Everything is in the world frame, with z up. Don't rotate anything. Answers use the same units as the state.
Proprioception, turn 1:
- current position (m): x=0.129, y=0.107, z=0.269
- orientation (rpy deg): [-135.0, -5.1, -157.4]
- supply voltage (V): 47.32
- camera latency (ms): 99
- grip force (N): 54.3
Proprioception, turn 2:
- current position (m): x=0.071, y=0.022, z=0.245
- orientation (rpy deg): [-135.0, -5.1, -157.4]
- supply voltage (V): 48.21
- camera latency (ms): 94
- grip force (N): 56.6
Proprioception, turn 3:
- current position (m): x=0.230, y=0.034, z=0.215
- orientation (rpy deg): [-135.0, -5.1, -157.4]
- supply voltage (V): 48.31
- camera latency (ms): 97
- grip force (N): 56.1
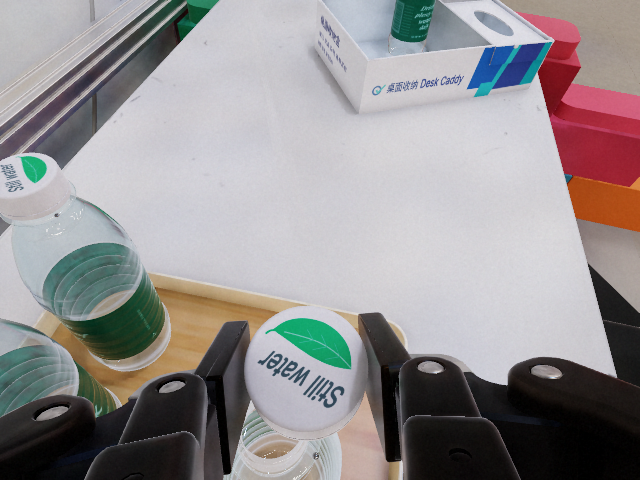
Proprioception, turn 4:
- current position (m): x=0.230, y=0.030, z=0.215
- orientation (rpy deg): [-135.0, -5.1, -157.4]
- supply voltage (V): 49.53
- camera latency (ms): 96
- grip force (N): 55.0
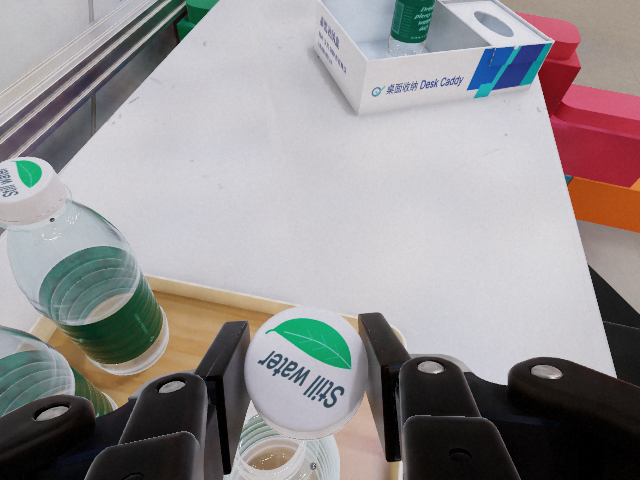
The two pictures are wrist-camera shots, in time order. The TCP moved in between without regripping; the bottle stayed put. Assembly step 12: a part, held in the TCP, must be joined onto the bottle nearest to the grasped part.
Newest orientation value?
[-135.0, -5.1, -157.4]
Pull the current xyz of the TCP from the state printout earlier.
x=0.230, y=0.030, z=0.215
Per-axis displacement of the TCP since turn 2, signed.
x=0.159, y=0.008, z=-0.030
